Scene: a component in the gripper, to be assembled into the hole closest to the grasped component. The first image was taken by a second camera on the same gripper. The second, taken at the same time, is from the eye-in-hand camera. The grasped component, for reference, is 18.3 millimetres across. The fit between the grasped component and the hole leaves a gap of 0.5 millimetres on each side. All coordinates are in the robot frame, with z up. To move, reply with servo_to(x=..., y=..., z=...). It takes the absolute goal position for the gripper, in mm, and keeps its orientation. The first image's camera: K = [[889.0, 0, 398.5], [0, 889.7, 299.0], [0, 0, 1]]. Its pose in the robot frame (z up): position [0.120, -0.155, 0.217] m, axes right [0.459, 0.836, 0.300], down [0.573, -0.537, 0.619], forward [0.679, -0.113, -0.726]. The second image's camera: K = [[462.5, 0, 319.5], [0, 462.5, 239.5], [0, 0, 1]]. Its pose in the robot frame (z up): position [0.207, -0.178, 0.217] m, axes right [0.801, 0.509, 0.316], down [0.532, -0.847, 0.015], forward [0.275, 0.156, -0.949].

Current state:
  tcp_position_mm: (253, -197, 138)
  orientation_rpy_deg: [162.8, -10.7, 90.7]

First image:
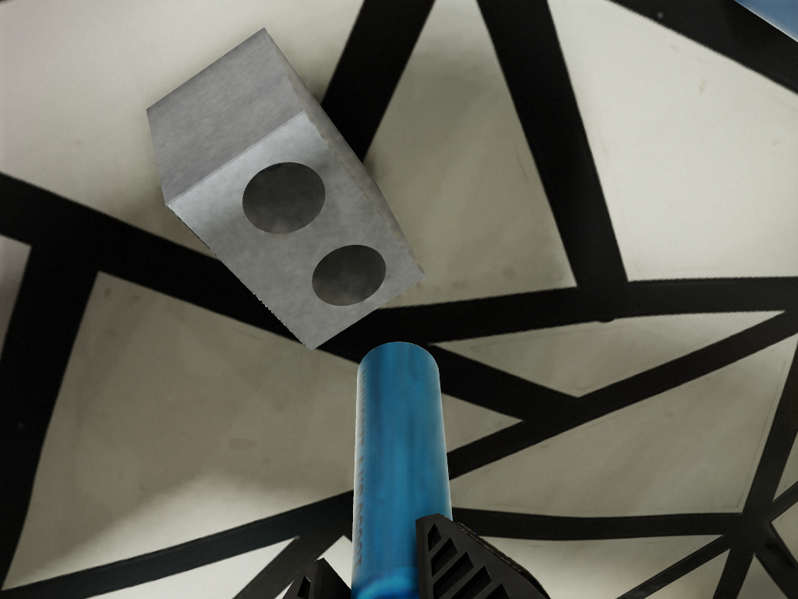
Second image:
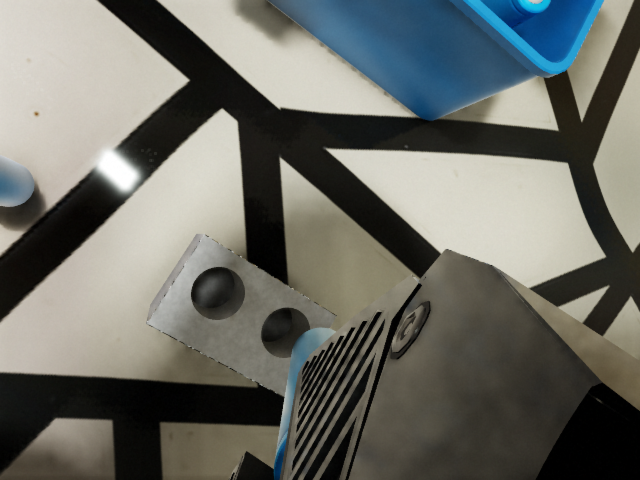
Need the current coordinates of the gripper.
(253, -197, 138)
